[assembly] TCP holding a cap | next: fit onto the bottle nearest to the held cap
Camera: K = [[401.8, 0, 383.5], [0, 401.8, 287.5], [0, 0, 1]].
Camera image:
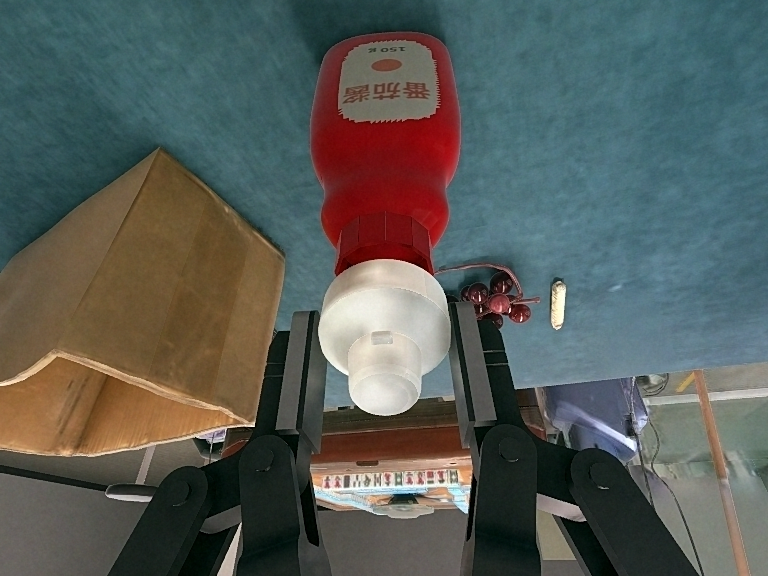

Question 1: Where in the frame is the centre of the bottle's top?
(384, 273)

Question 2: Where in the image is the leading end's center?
(385, 310)

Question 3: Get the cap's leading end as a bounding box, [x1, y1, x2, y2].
[323, 258, 446, 353]

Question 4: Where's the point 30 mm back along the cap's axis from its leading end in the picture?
(384, 379)

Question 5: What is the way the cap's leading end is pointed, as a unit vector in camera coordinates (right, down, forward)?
[0.00, -0.60, 0.80]

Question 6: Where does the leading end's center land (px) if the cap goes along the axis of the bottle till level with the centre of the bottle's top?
(385, 273)

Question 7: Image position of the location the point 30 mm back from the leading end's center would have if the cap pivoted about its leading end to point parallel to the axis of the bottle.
(384, 396)

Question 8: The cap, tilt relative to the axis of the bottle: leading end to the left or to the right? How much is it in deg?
Left, 0.1 degrees

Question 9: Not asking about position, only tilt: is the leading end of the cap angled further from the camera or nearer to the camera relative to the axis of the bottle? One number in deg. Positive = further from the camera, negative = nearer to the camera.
18.3

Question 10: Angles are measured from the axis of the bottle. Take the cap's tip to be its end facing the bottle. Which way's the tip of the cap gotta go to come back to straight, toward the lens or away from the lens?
Toward
